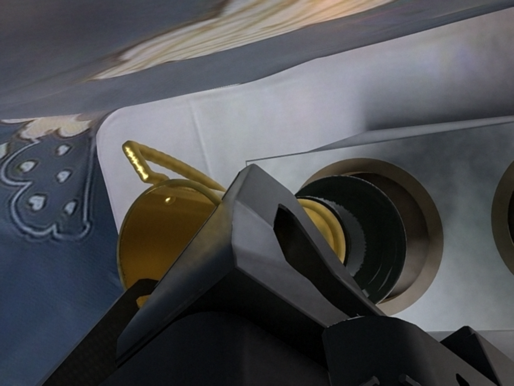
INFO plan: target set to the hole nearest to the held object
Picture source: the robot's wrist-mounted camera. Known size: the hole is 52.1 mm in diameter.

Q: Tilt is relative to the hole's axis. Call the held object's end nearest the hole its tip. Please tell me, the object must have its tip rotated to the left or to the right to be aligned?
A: To the left.
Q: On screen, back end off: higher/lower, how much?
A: Higher, 3°
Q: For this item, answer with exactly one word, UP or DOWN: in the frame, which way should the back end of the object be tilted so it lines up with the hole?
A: DOWN
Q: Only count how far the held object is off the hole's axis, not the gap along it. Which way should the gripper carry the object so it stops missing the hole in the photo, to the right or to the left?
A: It should carry it to the right.
